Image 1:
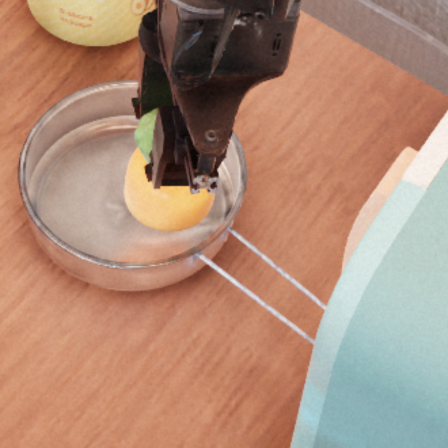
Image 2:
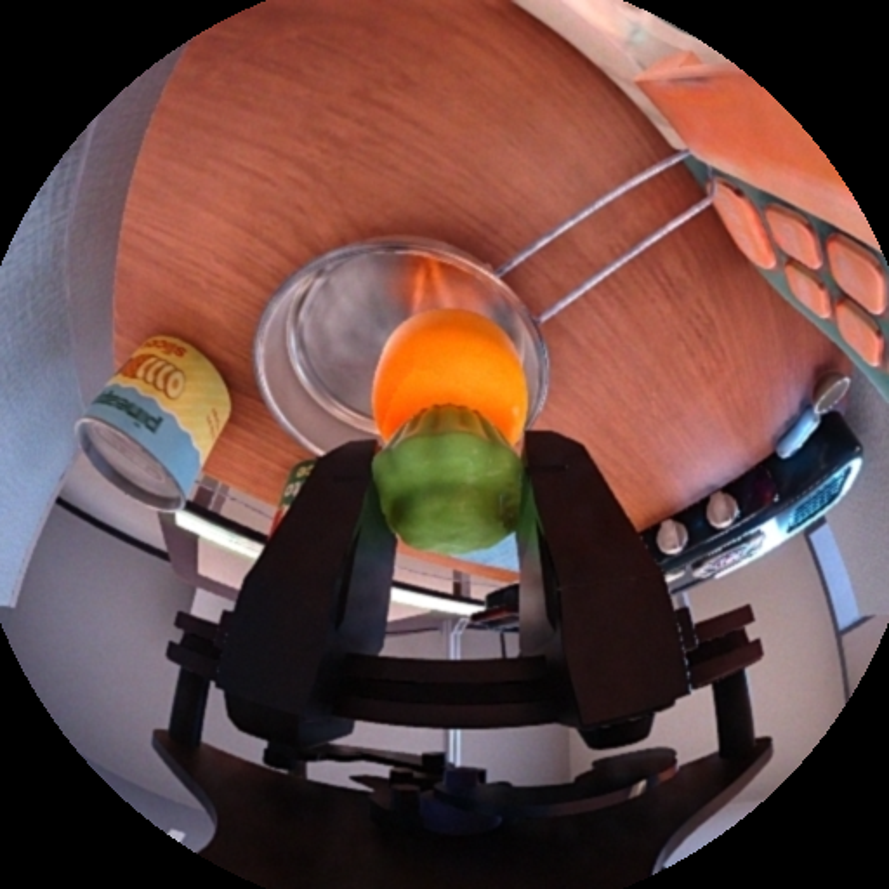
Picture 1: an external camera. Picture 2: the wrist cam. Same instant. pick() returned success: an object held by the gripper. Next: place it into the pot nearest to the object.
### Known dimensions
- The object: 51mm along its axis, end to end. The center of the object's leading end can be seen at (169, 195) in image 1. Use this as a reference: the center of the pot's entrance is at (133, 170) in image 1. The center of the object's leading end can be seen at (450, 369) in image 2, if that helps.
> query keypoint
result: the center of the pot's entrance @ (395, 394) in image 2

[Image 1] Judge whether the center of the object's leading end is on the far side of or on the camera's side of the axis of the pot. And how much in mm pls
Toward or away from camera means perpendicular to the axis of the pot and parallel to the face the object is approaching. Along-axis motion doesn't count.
Camera's side, 16 mm

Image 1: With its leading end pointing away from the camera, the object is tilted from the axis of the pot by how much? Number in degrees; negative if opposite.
-1

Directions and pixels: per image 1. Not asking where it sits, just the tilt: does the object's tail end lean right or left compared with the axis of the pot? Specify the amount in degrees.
Right, 2 degrees

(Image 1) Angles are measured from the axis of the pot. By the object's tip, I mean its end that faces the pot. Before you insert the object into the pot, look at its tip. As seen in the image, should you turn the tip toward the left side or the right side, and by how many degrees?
The right side, 2 degrees

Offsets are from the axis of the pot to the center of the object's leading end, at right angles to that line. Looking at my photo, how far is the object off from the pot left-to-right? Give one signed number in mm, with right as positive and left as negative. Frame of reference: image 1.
+16 mm

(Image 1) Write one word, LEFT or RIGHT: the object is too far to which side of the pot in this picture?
RIGHT

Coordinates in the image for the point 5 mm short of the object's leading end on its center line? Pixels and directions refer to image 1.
(170, 188)

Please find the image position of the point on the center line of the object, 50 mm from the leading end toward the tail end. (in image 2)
(447, 532)

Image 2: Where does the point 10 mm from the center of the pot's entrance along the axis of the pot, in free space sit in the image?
(391, 415)

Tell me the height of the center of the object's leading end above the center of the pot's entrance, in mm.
6 mm

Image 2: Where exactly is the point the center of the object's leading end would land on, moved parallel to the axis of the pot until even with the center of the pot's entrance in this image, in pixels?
(450, 357)

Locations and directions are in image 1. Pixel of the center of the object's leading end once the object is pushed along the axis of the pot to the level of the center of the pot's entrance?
(168, 203)

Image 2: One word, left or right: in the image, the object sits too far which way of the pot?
right

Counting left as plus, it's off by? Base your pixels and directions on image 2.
-16 mm
